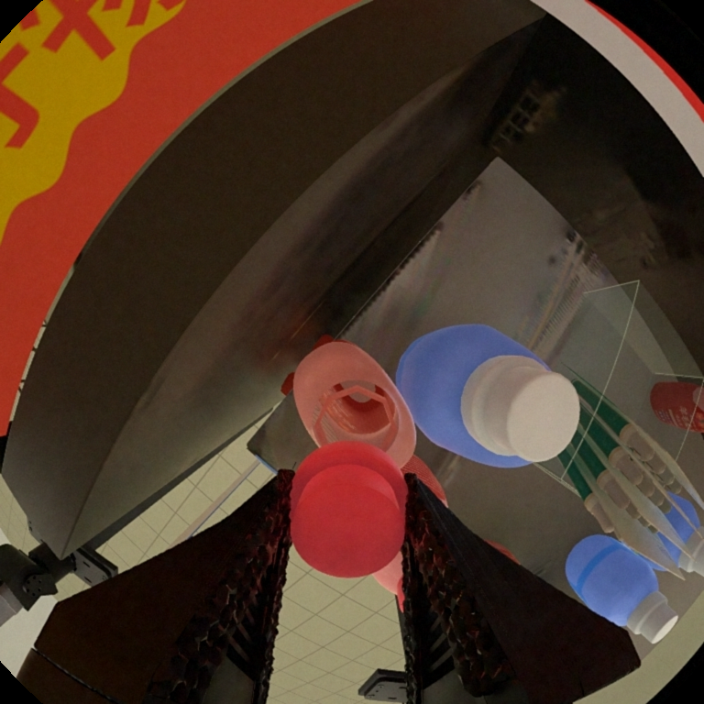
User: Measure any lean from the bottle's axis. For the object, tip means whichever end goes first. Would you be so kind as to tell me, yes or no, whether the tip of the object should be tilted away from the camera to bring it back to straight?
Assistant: No
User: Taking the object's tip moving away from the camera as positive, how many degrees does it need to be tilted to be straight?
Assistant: -4°
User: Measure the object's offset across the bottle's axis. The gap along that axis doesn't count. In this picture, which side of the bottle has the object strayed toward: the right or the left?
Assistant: It has strayed toward the left.
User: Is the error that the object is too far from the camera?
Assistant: Yes
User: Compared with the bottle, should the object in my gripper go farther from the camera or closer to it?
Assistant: It should go closer to the camera.
